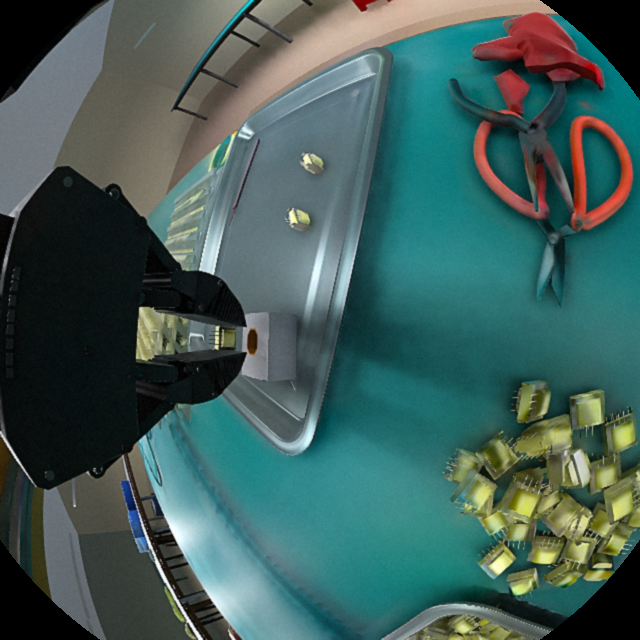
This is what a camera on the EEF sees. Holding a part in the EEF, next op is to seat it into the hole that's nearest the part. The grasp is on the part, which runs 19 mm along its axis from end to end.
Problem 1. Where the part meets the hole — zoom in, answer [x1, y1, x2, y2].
[200, 290, 300, 390]
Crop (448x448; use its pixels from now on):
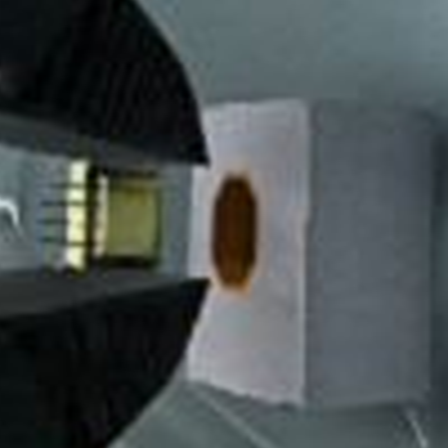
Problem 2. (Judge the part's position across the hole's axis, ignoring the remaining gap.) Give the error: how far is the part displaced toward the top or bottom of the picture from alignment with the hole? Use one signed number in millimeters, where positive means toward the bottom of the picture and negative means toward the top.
-1.7 mm
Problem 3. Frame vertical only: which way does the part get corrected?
Toward the bottom
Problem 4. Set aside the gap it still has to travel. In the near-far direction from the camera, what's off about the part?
It's too near the camera.
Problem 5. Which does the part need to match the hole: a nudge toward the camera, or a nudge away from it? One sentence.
It needs a nudge away from the camera.
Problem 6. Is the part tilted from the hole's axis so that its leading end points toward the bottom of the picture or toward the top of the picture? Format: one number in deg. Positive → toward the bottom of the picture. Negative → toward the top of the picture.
1
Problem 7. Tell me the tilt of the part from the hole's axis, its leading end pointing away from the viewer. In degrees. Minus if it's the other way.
1
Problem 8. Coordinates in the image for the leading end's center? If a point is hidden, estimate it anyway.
(153, 218)
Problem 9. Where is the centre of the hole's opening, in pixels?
(233, 231)
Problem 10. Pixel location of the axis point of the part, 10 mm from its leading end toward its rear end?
(100, 215)
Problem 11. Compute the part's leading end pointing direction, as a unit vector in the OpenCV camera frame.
[0.68, 0.08, 0.72]
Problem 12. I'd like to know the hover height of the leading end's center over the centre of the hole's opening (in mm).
20.1
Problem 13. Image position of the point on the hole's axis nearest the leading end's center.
(134, 228)
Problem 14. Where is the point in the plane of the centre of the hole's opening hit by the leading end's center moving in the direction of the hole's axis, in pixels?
(254, 222)
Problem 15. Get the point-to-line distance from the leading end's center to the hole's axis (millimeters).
7.2
